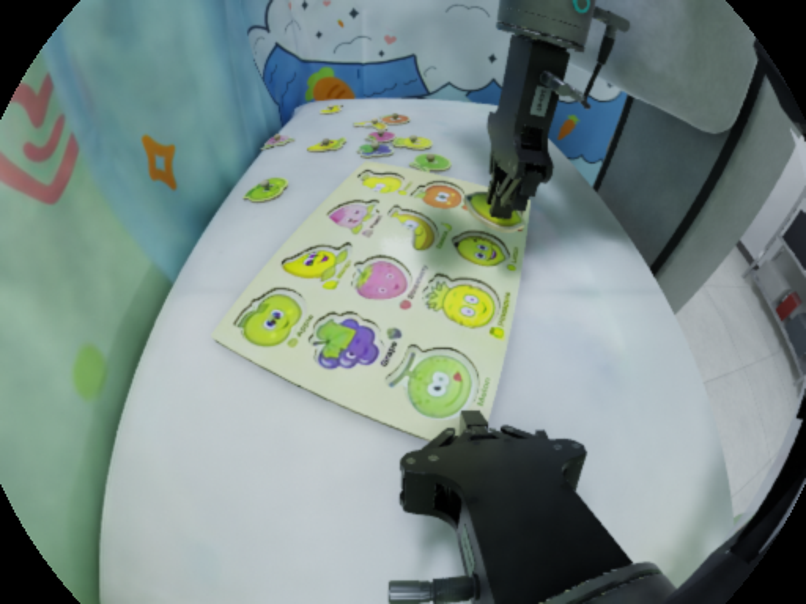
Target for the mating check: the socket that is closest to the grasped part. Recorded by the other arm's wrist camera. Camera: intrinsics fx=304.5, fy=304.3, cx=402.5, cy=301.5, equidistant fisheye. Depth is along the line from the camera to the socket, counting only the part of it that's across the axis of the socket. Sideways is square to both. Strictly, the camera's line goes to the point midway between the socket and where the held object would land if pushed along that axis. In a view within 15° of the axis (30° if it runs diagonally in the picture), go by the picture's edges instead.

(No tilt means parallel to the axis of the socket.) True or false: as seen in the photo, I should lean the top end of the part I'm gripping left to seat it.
True

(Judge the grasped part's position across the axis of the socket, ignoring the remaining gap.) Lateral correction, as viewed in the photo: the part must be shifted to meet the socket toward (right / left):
Left
